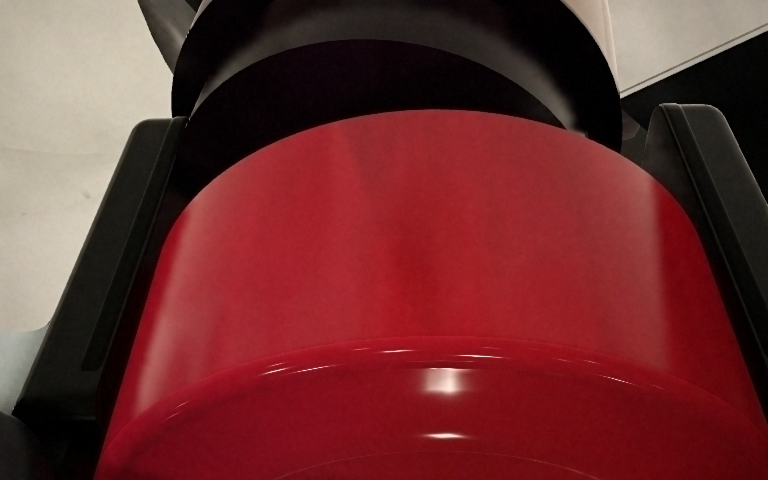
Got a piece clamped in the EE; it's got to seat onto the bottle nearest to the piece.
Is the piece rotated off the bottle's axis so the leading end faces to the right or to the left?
Left

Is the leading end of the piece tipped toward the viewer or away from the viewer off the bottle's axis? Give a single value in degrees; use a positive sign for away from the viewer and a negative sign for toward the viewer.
0

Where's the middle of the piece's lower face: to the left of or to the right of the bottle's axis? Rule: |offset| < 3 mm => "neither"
Right

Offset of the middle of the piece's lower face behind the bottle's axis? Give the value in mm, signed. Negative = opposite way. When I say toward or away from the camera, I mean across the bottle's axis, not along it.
2

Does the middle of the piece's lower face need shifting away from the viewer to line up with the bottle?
No

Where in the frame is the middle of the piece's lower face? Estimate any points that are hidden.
[427, 323]

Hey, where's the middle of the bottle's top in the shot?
[380, 222]

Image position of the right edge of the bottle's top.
[591, 247]

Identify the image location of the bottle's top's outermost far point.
[370, 347]

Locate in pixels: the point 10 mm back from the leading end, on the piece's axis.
[429, 417]

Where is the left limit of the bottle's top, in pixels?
[172, 197]

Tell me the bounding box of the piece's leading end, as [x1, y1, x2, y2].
[157, 106, 704, 456]

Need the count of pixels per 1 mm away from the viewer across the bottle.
7.0

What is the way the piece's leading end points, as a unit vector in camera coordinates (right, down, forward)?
[0.02, -0.72, 0.70]

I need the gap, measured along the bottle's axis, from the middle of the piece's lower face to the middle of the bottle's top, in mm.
10

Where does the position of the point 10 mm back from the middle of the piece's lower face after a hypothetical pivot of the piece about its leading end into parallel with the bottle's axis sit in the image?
[419, 416]

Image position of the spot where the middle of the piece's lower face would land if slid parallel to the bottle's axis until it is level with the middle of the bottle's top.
[434, 242]

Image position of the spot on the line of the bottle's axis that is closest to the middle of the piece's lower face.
[368, 302]
